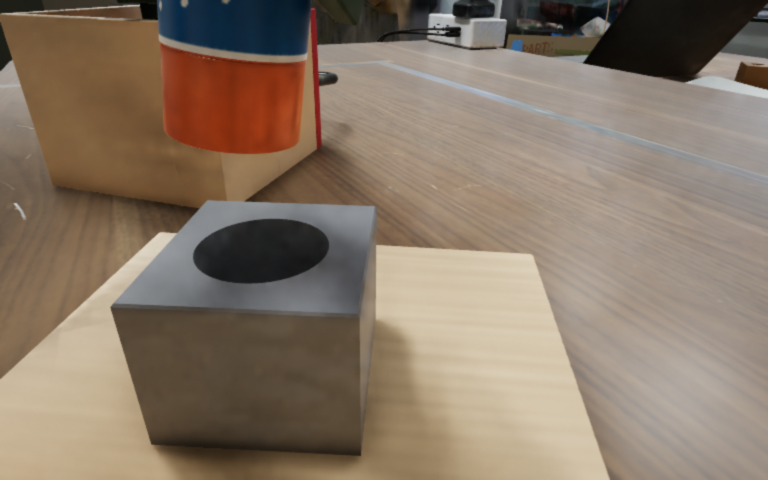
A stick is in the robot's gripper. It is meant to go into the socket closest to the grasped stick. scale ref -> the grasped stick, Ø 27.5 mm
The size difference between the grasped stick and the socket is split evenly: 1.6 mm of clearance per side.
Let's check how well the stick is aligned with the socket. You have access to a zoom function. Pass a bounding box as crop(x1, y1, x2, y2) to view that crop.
crop(20, 0, 430, 410)
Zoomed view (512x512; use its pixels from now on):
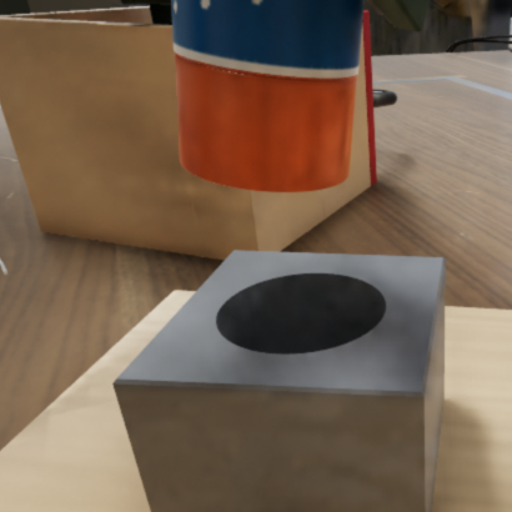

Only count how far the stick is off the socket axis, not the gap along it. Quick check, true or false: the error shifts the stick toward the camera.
False

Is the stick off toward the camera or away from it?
away

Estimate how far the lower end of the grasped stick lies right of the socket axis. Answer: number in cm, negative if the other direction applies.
-0.3

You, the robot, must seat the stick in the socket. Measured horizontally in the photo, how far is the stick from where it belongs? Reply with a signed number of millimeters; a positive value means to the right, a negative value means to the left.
-3 mm

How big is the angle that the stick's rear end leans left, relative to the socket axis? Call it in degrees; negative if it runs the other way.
-8

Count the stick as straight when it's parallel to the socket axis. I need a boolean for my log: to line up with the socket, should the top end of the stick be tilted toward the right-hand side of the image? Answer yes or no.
no

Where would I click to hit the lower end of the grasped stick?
[267, 166]

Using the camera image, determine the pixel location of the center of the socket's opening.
[303, 308]

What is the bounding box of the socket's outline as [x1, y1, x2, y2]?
[216, 273, 385, 353]

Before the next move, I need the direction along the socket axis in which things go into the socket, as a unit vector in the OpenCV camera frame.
[-0.02, 0.88, 0.47]

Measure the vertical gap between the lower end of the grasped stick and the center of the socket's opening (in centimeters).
2.6

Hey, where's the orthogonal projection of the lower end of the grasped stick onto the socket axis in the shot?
[287, 170]

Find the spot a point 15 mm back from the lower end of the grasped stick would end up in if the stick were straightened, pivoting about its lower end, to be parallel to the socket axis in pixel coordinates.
[255, 72]

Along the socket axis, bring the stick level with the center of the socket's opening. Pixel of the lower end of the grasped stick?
[285, 303]

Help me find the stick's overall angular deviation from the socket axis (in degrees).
8
